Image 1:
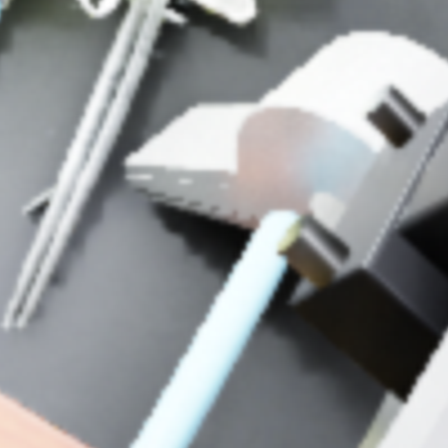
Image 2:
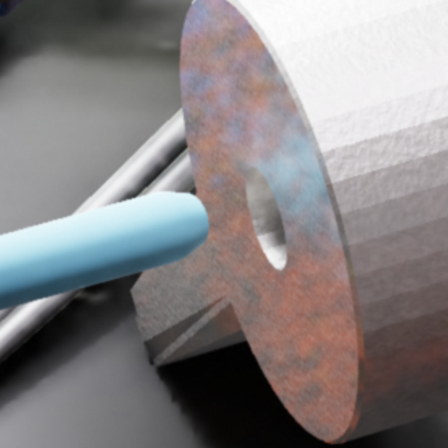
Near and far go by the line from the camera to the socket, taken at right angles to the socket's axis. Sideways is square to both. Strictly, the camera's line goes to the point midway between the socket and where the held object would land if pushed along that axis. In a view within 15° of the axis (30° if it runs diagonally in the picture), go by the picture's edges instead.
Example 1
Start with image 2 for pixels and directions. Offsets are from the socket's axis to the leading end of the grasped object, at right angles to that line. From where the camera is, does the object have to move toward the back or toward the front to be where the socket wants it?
front
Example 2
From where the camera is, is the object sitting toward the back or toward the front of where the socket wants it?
back
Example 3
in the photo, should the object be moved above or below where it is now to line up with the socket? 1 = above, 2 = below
2
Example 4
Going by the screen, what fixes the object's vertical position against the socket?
Bring it lower
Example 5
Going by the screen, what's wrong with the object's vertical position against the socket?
It's high
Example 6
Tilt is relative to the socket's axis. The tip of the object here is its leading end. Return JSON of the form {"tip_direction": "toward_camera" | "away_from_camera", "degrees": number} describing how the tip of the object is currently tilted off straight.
{"tip_direction": "away_from_camera", "degrees": 21.2}
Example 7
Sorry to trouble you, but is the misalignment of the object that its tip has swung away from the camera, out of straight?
Yes
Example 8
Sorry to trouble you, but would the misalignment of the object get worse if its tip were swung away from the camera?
Yes
